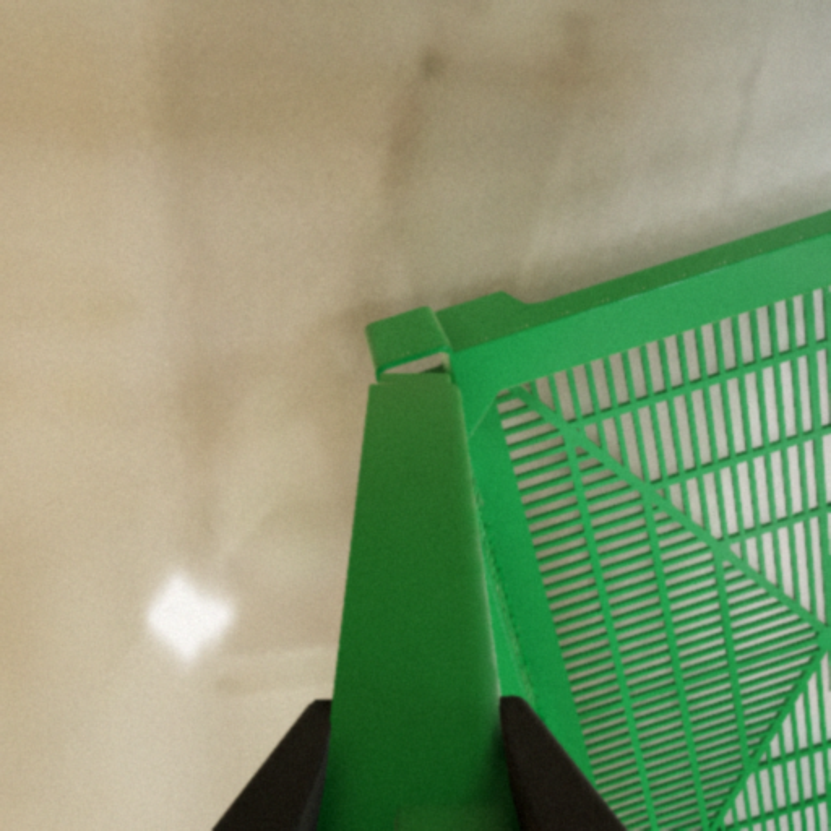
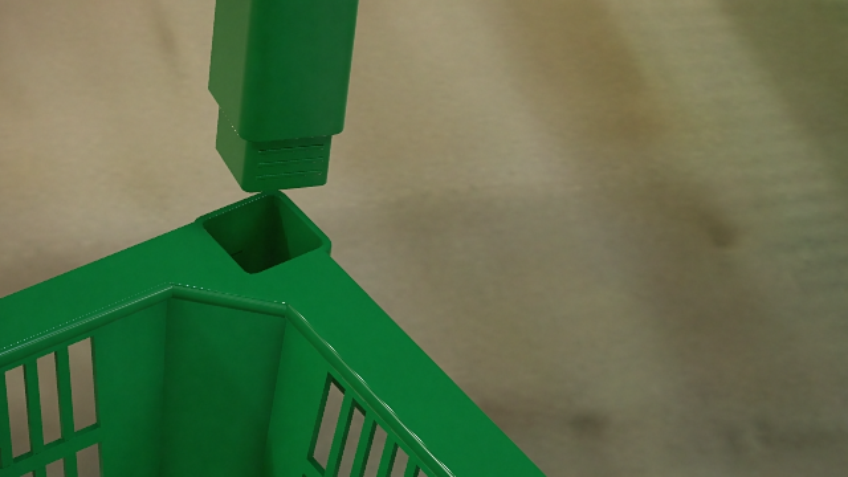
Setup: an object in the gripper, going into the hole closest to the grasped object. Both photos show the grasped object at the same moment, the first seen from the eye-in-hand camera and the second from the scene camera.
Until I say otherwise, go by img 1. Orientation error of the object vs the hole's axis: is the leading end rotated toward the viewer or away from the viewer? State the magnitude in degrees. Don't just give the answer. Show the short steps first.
Leading end at [415, 405]
50 mm back along its center line: [416, 513]
If it were straight, that would be at [460, 533]
The difference has a component of 31.2 px toward the viewer
At about 4.7 px/mm, that's 31.2 / 4.7 = 6.6 mm
Its back end leans asin(6.6 / 50) = 8° that way, so its leading end points away from the viewer
Final answer: 8° away
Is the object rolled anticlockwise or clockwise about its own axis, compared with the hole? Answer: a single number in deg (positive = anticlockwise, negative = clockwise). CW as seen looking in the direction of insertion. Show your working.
Across its leading end, its midline runs from [380, 406] to [450, 405]
Matched to the hole, that would run from [381, 414] to [449, 396]
So it's rolled about 15° clockwise
Final answer: -15
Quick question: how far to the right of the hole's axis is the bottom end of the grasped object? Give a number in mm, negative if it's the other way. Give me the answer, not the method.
-2.7
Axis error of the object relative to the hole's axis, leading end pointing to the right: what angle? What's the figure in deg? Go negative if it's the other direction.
7
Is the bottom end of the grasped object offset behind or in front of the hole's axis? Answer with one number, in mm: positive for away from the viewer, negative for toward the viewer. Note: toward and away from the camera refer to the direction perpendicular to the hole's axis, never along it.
-3.2
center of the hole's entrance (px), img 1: [422, 390]
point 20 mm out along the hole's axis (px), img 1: [438, 431]
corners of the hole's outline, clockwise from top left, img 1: [380, 371], [447, 350], [463, 409], [399, 430]
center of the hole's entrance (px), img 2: [262, 233]
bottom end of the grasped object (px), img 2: [272, 167]
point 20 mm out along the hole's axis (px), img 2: [268, 145]
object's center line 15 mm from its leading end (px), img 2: [279, 91]
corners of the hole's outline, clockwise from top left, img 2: [198, 222], [275, 191], [326, 244], [249, 275]
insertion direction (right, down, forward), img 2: [-0.09, 0.75, 0.66]
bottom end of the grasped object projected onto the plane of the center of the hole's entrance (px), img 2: [268, 217]
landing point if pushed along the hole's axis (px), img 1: [407, 383]
